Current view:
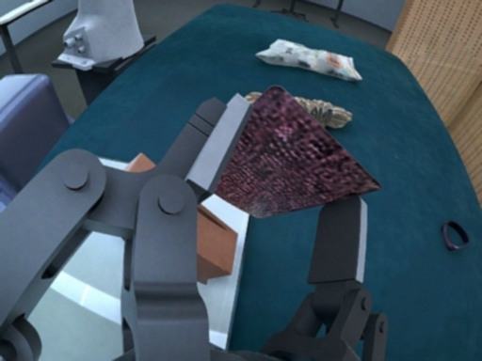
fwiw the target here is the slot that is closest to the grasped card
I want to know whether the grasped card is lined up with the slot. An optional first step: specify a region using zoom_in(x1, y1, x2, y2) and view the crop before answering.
zoom_in(100, 0, 370, 270)
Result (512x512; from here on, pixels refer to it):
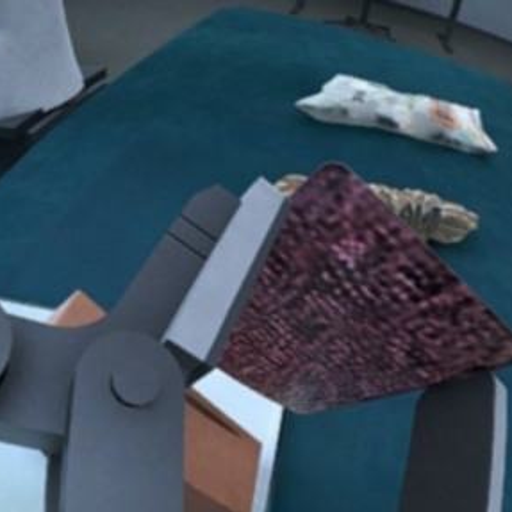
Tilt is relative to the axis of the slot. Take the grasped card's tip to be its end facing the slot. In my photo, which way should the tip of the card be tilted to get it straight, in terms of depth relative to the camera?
Toward the camera
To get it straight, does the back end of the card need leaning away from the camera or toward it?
Away from the camera
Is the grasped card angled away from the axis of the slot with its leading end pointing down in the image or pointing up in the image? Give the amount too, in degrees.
1° up
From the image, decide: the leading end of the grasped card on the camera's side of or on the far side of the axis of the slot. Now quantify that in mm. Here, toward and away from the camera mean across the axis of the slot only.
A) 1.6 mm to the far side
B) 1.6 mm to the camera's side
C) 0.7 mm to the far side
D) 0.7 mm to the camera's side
A
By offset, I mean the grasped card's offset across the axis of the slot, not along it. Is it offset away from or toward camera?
Away
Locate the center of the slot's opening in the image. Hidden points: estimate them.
x=186, y=396
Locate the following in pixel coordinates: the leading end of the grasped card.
x=232, y=374
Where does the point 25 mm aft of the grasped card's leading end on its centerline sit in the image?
x=271, y=357
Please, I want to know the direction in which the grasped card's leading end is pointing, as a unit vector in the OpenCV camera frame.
[-0.49, 0.25, 0.83]
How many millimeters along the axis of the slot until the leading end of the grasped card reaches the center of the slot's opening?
20.7 mm
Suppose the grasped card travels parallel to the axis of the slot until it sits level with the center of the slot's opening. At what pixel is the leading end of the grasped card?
x=188, y=395
